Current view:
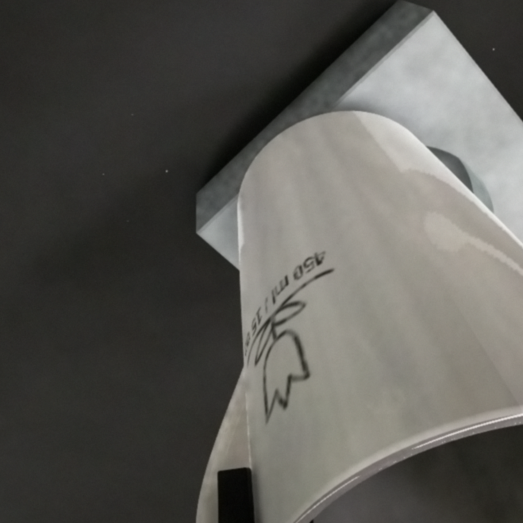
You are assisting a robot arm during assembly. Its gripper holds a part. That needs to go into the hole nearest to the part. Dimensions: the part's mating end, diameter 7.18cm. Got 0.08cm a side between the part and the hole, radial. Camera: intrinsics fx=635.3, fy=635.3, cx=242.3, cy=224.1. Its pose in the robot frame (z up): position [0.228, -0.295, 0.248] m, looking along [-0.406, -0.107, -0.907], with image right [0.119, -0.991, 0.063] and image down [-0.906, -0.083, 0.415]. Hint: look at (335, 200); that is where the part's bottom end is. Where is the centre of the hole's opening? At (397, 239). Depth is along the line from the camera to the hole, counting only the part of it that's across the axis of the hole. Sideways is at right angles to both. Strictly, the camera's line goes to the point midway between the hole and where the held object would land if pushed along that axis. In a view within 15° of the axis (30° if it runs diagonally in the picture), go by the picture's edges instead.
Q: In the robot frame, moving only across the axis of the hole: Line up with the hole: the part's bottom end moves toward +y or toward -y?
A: -y

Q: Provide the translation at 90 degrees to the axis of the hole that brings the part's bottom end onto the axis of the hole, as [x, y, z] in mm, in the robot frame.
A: [-15.6, -27.9, 0.0]

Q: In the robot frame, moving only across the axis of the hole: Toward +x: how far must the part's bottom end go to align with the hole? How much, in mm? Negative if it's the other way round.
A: -15.6

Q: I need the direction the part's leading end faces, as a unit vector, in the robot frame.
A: [0.15, 0.06, -0.99]

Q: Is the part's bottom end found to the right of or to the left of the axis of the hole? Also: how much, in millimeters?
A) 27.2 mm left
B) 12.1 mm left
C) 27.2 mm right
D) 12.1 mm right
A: B

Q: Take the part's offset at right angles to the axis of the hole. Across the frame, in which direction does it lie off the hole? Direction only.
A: left

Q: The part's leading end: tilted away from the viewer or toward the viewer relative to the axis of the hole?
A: toward

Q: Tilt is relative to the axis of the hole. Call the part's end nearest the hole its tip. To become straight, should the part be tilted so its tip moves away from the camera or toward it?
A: It should be tilted so its tip moves away from the camera.

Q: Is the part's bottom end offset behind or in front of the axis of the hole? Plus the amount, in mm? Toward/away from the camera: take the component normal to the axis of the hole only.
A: in front, 29.6 mm

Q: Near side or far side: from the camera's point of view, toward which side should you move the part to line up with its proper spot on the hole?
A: Far side

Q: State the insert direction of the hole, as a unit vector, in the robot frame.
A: [0.00, 0.00, -1.00]

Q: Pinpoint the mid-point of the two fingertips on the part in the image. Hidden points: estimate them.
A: (267, 500)

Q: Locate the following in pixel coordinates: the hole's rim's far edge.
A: (437, 308)

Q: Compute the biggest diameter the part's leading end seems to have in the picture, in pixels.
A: 199 px

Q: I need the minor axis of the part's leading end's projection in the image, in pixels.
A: 162 px

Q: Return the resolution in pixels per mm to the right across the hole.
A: 2.7

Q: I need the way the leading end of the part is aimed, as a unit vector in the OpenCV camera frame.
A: [-0.11, -0.55, 0.83]

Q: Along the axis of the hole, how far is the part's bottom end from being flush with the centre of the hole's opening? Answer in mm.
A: 6.3 mm

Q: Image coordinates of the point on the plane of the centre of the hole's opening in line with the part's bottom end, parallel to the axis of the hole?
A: (331, 193)

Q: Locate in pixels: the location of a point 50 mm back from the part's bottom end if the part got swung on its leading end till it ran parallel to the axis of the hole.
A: (370, 269)
